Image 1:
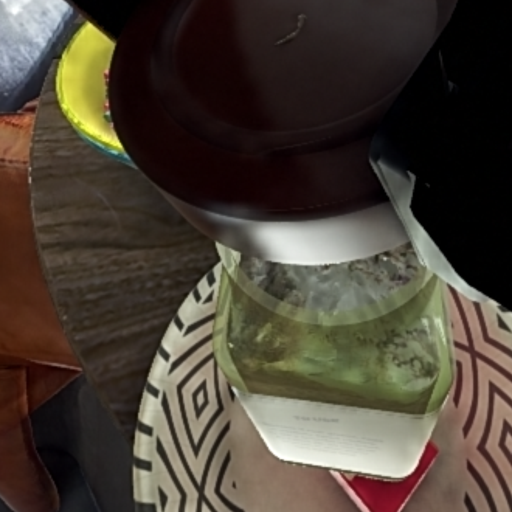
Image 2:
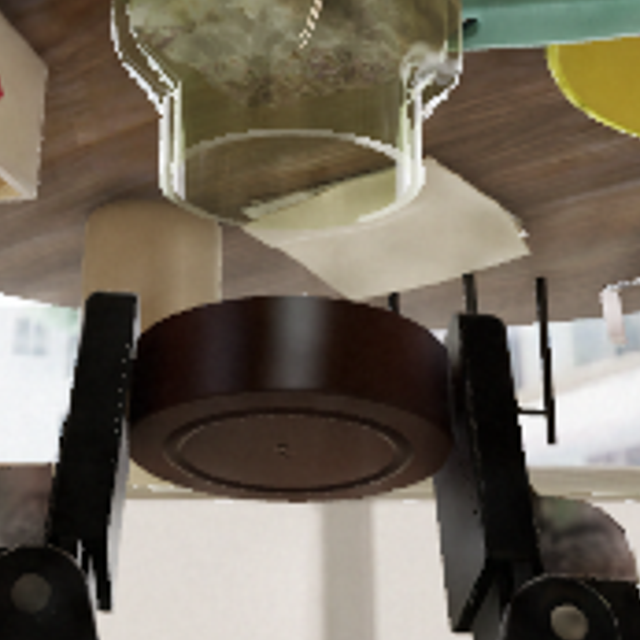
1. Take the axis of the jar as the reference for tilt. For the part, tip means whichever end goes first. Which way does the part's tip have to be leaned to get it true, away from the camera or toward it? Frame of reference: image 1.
Toward
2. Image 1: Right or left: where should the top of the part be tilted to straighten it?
right
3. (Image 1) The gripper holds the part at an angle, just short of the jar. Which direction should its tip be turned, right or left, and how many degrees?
Left, 6 degrees
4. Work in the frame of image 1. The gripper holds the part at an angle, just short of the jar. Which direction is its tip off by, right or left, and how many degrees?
Right, 6 degrees
